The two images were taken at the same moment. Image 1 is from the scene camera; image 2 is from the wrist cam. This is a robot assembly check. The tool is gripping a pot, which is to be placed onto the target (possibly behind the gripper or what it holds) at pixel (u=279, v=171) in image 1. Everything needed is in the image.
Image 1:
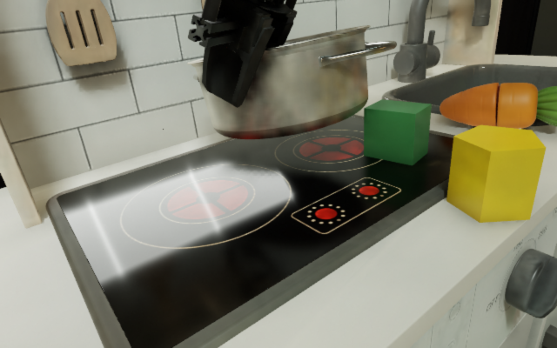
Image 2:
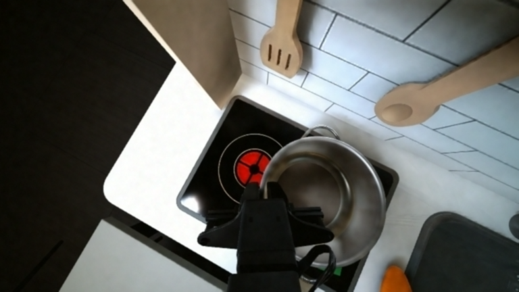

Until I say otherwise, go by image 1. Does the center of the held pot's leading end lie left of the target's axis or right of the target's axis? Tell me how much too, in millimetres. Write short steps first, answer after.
Leading end at x=291, y=119, target at x=279, y=171
Gap along the axis ≈ 32.5 mm
Pushed straight on, it lands at x=294, y=160
Its miss has a component of 16.1 px right
Scale that way ≈ 1.36 px/mm
Offset = 16.1 / 1.36 = 11.8 mm
Answer: 11.8 mm right
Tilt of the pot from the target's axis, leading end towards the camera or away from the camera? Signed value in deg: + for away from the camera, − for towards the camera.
-4
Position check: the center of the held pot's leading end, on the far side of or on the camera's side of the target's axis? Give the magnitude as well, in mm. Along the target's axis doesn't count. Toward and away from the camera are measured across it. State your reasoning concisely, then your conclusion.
Leading end at x=291, y=119, target at x=279, y=171
Gap along the axis ≈ 32.5 mm
Pushed straight on, it lands at x=294, y=160
Its miss has a component of 10.0 px away from the camera
Scale that way ≈ 0.54 px/mm
Offset = 10.0 / 0.54 = 18.5 mm
Answer: 18.5 mm to the far side
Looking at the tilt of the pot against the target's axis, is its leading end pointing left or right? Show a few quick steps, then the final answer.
Leading end at x=291, y=119
50 mm back along its center line: x=277, y=47
If it were straight, that would be at x=285, y=46
The difference has a component of 7.2 px left
At about 1.49 px/mm, that's 7.2 / 1.49 = 4.8 mm
Its tail end leans asin(4.8 / 50) = 6° that way, so its leading end points right
Answer: right
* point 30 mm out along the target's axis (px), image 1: x=275, y=131
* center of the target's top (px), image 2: x=286, y=189
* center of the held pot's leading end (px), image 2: x=307, y=194
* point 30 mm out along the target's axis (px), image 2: x=289, y=192
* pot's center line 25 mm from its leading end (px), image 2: x=313, y=195
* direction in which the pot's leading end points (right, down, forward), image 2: [0.00, 0.24, 0.97]
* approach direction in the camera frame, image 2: [0.02, 0.13, 0.99]
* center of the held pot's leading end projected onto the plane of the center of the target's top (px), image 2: x=301, y=191
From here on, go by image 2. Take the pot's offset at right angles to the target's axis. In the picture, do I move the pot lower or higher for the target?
Move it higher in the picture.
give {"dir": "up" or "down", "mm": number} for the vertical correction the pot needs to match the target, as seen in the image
{"dir": "up", "mm": 2.7}
